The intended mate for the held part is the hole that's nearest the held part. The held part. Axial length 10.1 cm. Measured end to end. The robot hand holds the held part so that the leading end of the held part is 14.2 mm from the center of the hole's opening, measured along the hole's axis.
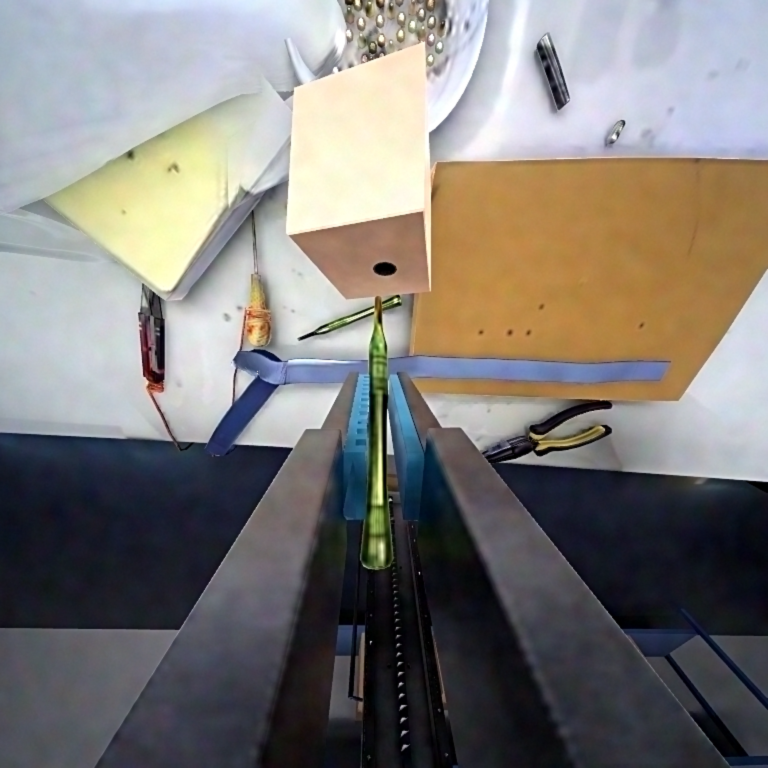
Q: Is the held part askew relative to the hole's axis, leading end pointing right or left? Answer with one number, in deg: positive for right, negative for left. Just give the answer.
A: -1
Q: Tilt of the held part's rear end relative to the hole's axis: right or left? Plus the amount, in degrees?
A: 1 degree right
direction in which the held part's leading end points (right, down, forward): [0.00, -0.95, 0.33]
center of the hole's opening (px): (384, 269)
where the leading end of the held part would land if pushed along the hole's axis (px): (378, 268)
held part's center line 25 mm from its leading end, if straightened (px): (377, 352)
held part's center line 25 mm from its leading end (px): (378, 346)
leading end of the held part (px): (378, 298)
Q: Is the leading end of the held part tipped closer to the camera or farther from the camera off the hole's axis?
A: farther
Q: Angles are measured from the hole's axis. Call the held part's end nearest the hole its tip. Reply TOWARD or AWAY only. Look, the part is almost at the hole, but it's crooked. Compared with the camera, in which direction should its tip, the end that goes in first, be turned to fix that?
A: TOWARD
